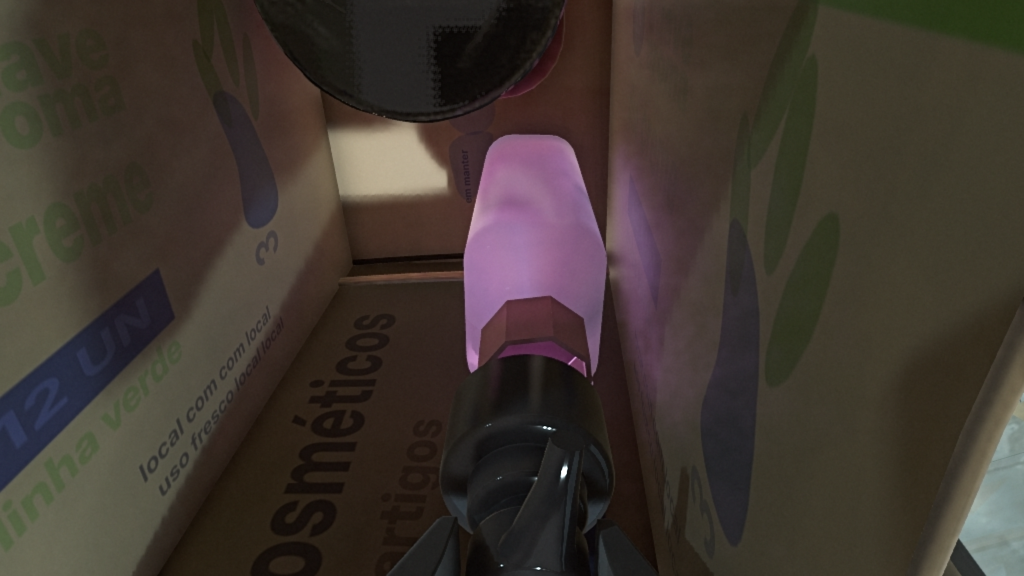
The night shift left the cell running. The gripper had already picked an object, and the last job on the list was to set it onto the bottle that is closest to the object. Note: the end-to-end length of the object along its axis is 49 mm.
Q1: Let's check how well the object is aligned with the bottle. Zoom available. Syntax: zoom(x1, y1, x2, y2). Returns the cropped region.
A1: zoom(360, 236, 700, 576)
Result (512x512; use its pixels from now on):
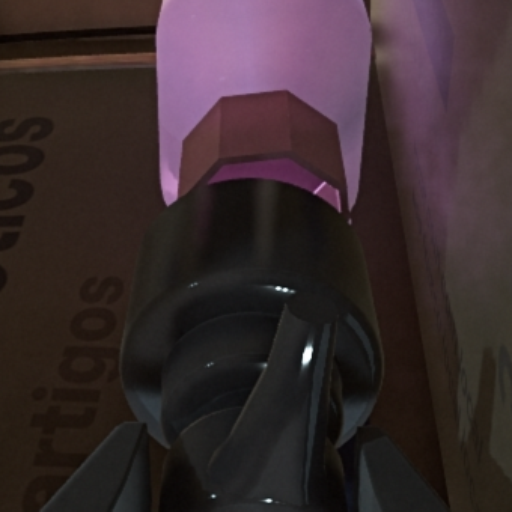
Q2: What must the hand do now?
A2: Swing the object's rear end 3.5° further from the camera, pivoting on its leading end. Move the object 2.5 mm to the right. Then guide it straight on.
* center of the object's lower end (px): (250, 276)
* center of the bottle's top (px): (265, 224)
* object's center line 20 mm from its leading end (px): (251, 369)
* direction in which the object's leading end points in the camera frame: [0.01, -0.43, 0.90]
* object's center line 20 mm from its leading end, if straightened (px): (252, 375)
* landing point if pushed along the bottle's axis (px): (249, 227)
